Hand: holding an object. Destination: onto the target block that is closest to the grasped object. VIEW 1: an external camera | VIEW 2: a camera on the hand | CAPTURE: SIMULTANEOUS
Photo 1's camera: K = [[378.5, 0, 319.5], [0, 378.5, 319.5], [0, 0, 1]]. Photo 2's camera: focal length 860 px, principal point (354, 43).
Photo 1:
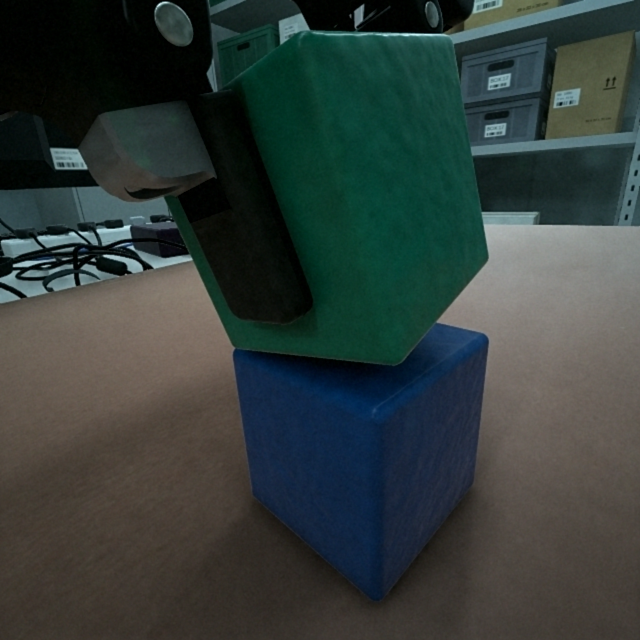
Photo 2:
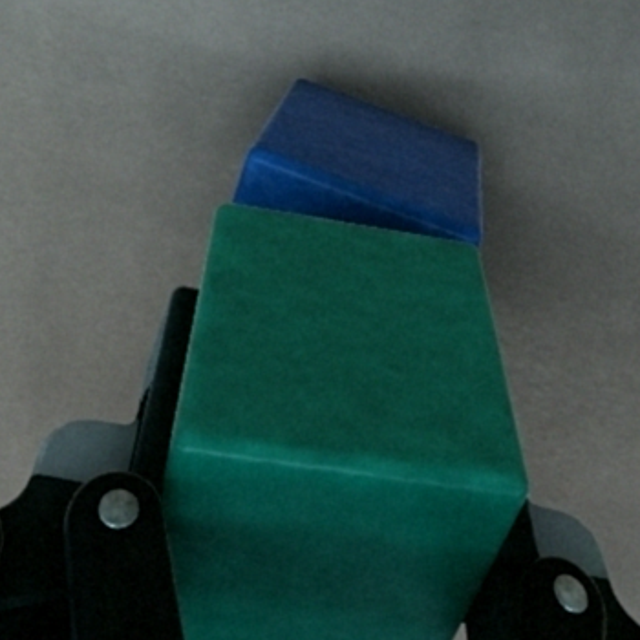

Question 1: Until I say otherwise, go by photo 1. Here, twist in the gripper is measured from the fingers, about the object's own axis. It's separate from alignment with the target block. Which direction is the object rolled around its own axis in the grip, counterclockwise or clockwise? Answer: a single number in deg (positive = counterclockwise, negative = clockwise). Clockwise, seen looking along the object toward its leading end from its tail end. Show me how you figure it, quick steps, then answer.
Across its leading end, its midline runs from (294, 308) to (455, 306)
Square in the fingers, that would run from (300, 304) to (449, 311)
So it's rolled about 6° counterclockwise
=> 6

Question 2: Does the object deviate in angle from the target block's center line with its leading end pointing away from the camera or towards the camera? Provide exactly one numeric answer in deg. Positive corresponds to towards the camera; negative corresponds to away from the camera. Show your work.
If it were straight, the object would be seen about 72° from end-on
It's seen about 69° from end-on
Its tail end leans 72 - 69 = 3° towards the camera, so its leading end points away from the camera
=> -3

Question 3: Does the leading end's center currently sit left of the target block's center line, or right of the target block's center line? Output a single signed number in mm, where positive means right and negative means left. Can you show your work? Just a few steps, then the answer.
Leading end at (360, 307), target block at (360, 339)
Gap along the axis ≈ 9.1 mm
Pushed straight on, it lands at (361, 340)
Its miss has a component of 0.9 px right
Scale that way ≈ 3.82 px/mm
Offset = 0.9 / 3.82 = 0.2 mm
=> 0.2

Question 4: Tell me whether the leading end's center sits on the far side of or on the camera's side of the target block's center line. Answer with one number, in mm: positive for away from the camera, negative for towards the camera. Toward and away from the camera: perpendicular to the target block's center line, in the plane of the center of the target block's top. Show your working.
Photo 1: leading end at (360, 307), target block at (360, 339)
Photo 2: leading end at (323, 315), target block at (328, 292)
Let g be the gap along the axis, d the offset away from photo 1's camera, and s the offset to the right in photo 1
s ≈ 0.2 mm
In photo 1 it looks 8.1 mm out along the axis: 0.92 g + 0.39 d = 8.1
In photo 2 it looks 0.4 mm across the axis (right is positive): -0.81 d - 0.58 s = 0.4
Solving: g = 9.1 mm, d = -0.6 mm
=> -0.6

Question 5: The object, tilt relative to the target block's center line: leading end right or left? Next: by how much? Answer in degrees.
15 degrees right

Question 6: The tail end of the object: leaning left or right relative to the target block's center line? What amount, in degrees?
15 degrees left
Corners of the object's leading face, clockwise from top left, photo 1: (232, 351), (340, 275), (491, 262), (400, 371)
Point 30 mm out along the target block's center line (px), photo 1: (358, 222)
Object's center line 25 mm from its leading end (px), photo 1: (330, 210)
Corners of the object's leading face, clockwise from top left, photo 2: (218, 196), (479, 240), (411, 415), (181, 383)
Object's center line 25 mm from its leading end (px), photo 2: (321, 424)
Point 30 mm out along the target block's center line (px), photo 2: (301, 384)
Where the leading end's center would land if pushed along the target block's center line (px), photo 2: (330, 290)

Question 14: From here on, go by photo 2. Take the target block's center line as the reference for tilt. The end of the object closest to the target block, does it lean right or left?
It leans left.

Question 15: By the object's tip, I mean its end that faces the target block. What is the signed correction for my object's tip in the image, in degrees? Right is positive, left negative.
11°
